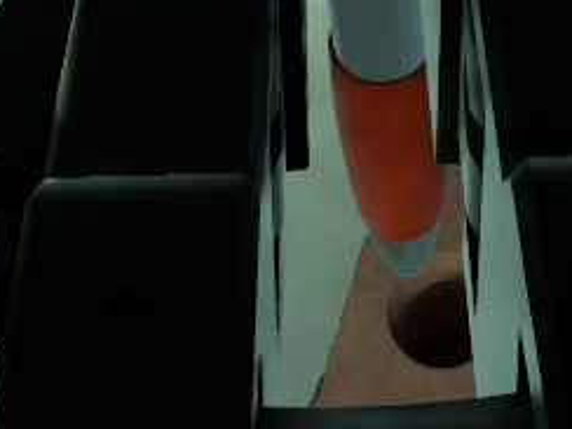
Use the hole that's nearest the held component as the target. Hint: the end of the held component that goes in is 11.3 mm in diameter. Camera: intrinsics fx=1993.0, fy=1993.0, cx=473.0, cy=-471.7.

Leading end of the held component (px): (408, 261)
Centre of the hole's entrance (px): (444, 309)
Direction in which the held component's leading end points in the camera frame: [0.02, 0.68, 0.74]
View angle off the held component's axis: 22.6°
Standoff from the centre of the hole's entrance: 24.5 mm
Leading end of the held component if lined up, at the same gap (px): (428, 237)
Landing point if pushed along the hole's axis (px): (425, 331)
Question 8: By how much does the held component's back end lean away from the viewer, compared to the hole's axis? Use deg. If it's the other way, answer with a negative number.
1.2
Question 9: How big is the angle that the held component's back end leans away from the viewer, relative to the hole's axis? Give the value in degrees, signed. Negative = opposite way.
1.2
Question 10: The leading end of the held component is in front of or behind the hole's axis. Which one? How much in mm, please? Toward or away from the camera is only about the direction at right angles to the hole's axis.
2.2 mm in front
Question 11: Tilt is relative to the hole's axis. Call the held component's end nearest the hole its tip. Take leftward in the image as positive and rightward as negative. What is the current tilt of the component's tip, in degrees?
2.8°
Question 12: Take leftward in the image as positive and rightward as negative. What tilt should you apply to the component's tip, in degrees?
-2.8°
